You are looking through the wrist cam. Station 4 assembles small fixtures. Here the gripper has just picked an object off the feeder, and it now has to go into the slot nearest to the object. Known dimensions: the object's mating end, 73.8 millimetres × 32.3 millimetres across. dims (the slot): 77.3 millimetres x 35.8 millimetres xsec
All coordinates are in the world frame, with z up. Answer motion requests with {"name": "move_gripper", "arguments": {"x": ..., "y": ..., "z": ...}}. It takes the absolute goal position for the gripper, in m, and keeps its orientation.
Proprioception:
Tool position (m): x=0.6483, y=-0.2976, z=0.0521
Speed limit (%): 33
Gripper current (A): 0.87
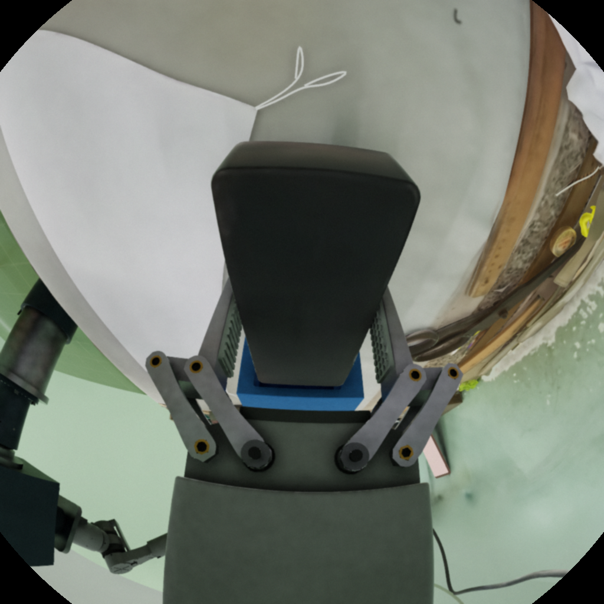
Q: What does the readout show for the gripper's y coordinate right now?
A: -0.2976 m
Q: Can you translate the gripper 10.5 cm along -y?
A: {"name": "move_gripper", "arguments": {"x": 0.6483, "y": -0.4026, "z": 0.0521}}
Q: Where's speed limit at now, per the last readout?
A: 33%
